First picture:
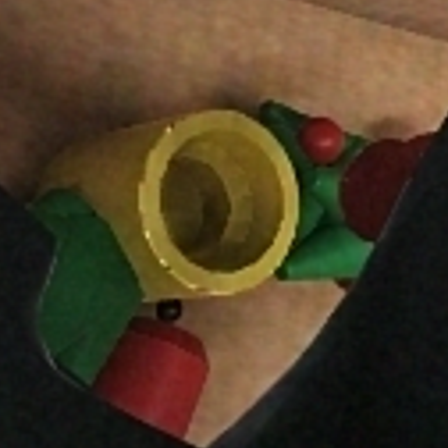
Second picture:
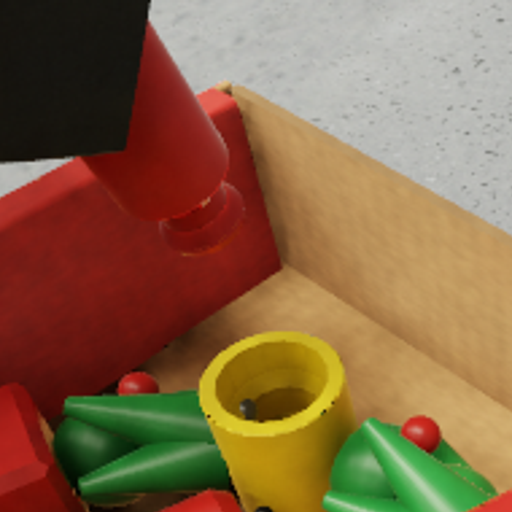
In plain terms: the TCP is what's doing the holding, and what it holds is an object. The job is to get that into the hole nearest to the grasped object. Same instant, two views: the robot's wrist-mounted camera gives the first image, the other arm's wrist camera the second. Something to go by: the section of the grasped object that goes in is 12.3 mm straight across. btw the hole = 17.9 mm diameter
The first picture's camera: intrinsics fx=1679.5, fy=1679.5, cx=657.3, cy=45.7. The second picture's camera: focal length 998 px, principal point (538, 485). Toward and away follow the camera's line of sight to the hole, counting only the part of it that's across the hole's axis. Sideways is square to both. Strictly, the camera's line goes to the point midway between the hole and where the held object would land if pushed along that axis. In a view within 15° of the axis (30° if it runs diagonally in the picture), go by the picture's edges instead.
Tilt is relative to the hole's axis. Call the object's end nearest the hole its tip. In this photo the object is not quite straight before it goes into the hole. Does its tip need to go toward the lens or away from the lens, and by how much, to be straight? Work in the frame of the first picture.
Toward the lens, 5°
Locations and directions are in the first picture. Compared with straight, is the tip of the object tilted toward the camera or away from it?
The tip is tilted 5° away from the camera.
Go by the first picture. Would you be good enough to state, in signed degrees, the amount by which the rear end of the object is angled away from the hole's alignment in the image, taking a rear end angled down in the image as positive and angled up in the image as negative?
+13°
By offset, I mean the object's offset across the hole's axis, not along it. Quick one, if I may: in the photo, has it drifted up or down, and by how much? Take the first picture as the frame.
Down, 1.6 mm
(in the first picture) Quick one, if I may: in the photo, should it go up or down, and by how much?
Up, 1.6 mm
